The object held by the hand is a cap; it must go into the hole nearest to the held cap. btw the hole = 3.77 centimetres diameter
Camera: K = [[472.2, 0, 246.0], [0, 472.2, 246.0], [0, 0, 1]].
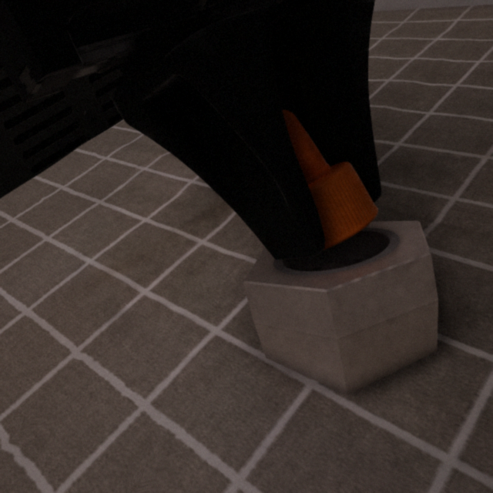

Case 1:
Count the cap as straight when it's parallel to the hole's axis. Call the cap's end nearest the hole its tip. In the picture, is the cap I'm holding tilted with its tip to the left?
No
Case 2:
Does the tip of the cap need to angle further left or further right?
Further left
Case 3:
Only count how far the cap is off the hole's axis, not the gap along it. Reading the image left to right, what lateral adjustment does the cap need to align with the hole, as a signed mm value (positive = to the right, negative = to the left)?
-2.1 mm
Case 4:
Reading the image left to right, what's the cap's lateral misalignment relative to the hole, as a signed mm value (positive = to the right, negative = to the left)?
+2.1 mm
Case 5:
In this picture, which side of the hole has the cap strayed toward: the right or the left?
It has strayed toward the right.
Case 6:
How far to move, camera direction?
3.1 mm toward the camera.
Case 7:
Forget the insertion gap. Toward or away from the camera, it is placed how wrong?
Too far away from the camera
